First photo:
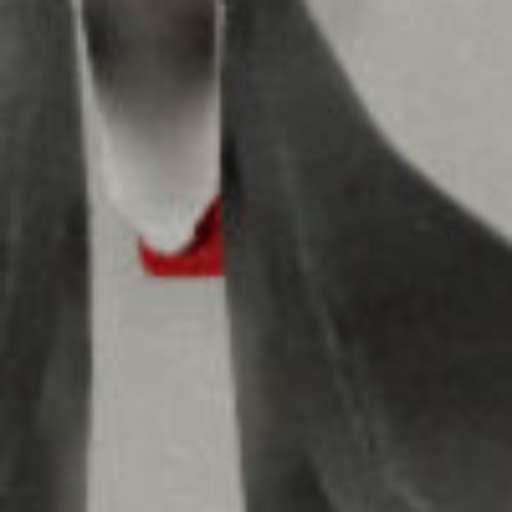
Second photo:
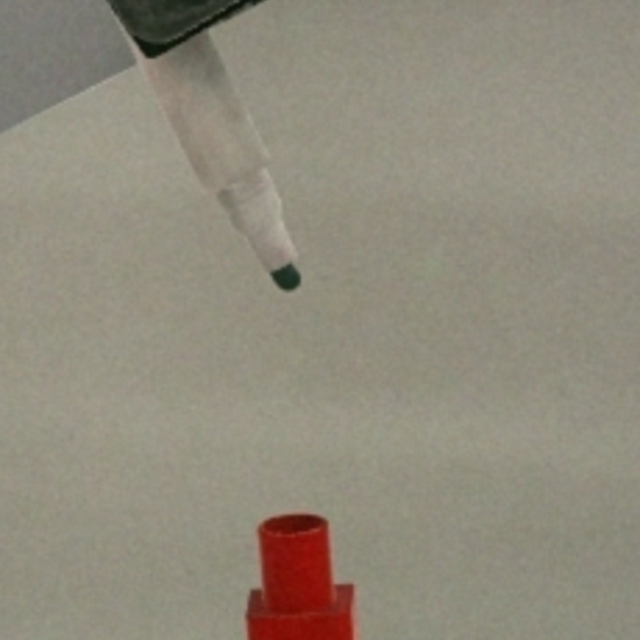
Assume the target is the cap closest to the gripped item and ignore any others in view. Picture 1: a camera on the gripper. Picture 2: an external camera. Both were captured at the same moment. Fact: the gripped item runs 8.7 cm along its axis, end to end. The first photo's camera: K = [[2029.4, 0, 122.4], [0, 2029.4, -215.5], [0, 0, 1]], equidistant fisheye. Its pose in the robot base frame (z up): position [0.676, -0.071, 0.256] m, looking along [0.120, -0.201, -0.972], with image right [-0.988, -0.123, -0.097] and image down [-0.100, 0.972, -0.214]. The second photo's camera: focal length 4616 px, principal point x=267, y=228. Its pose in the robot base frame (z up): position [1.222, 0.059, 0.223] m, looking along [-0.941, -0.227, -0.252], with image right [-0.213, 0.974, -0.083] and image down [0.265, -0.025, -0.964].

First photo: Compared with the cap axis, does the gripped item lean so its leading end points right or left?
left
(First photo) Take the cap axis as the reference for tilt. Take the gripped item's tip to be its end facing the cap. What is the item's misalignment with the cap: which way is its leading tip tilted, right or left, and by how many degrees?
Left, 2 degrees
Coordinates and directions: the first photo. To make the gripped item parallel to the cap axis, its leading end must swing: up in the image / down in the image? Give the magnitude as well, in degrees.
up, 22 deg
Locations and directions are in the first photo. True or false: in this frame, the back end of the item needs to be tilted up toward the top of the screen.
False
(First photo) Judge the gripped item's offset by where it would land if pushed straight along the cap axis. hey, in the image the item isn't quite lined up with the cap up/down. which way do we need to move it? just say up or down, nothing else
up
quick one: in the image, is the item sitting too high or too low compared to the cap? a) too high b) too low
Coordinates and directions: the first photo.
b
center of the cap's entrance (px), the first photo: x=182, y=217
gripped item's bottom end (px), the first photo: x=168, y=243
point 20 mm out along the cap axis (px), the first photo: x=168, y=216
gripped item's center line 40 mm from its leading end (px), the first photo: x=151, y=46
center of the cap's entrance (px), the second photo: x=292, y=524
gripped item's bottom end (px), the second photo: x=293, y=290
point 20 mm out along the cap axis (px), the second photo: x=279, y=370
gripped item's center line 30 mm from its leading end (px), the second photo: x=185, y=73
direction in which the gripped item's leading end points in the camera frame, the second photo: [0.44, 0.88, 0.16]
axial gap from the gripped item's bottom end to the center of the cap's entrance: 30.0 mm
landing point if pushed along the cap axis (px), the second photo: x=313, y=521
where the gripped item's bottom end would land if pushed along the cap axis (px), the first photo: x=189, y=240
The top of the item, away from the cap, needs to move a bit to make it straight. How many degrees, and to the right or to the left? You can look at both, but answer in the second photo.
21° to the right
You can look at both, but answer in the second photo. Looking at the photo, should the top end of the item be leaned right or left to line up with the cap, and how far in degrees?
Right, 21°
